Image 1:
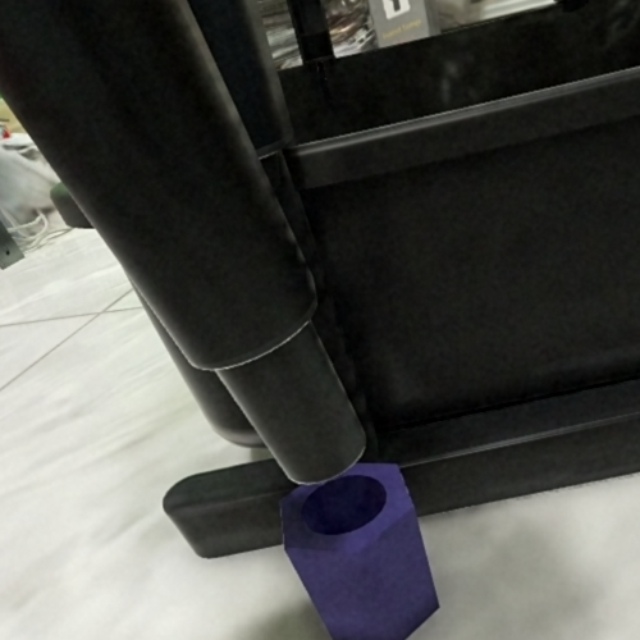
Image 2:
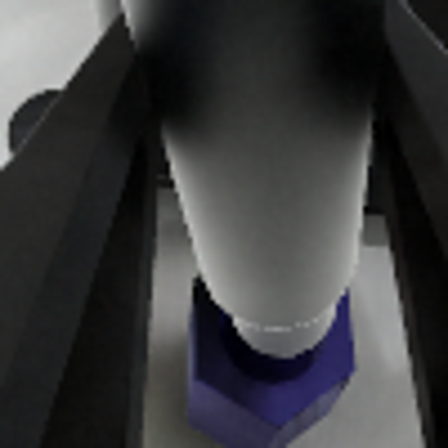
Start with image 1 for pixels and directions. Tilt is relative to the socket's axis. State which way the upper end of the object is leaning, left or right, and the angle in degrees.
Left, 7.9 degrees
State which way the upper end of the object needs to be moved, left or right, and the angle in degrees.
Right, 7.9 degrees
